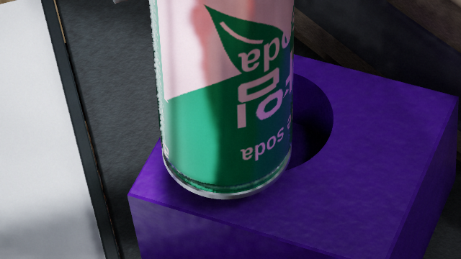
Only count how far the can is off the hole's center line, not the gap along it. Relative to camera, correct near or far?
Far

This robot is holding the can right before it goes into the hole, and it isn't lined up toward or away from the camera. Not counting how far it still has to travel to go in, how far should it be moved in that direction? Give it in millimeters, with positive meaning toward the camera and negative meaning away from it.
-21.6 mm

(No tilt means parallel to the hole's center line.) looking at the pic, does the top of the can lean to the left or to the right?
right

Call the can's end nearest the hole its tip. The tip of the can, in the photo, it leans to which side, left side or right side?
left

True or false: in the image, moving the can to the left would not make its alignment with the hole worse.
False

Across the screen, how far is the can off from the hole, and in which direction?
17.5 mm to the left

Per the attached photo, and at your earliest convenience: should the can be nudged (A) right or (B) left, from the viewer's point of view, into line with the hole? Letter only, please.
A

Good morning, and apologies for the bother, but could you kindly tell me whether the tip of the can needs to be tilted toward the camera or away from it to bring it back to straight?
Away
